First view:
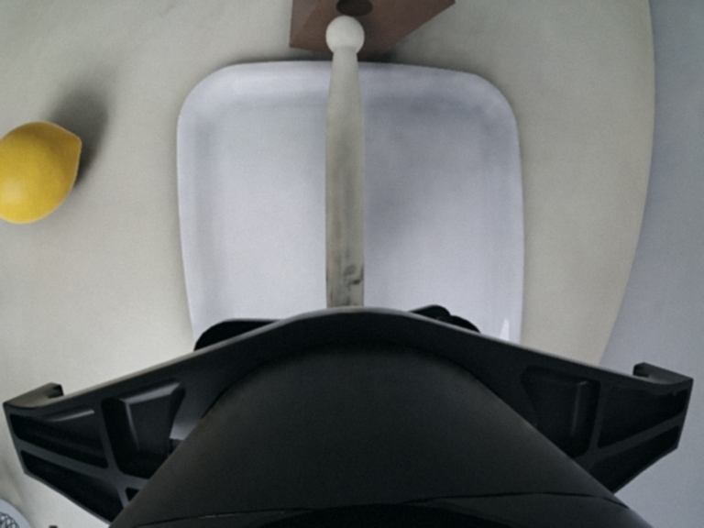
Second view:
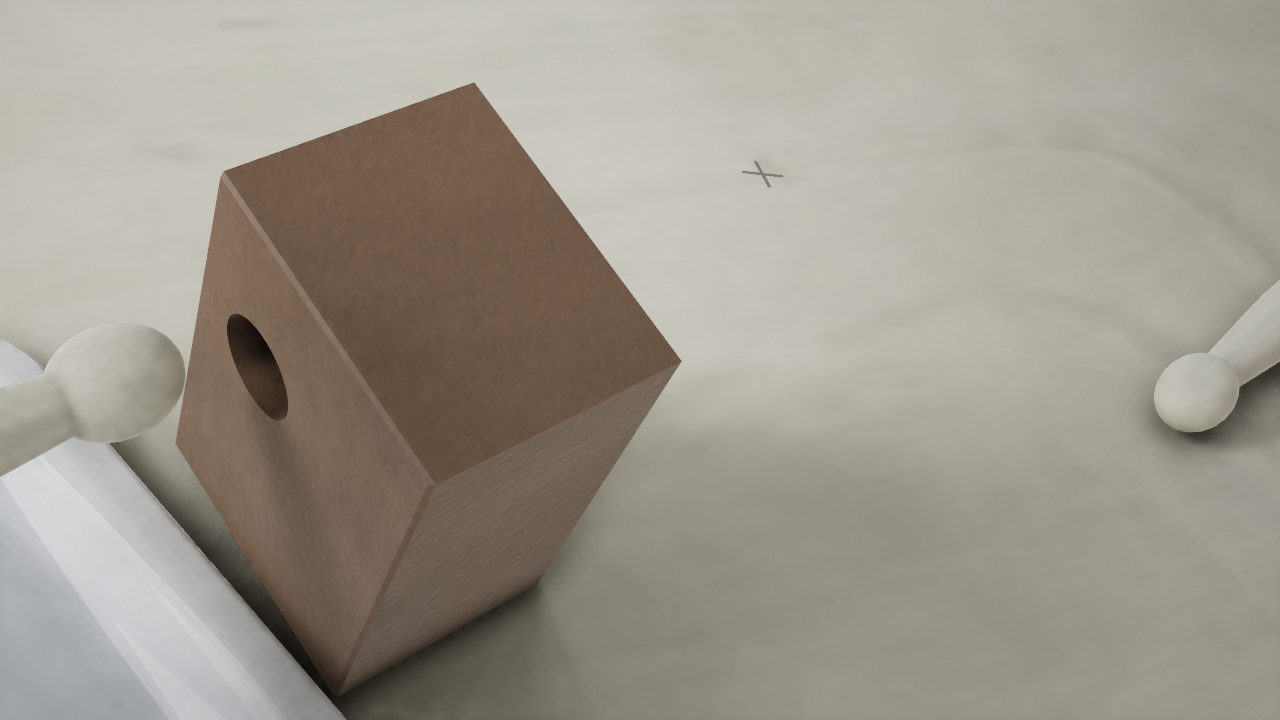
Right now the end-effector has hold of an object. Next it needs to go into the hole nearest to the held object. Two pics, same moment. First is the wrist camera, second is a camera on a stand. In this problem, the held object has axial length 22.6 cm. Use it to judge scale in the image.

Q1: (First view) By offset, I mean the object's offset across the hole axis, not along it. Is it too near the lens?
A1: Yes
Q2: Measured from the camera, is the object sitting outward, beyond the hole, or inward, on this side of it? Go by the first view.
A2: Inward
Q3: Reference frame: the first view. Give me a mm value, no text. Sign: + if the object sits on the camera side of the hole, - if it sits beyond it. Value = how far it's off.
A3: 4.1
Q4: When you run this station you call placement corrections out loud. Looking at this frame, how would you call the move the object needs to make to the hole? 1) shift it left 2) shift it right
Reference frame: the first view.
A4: 2
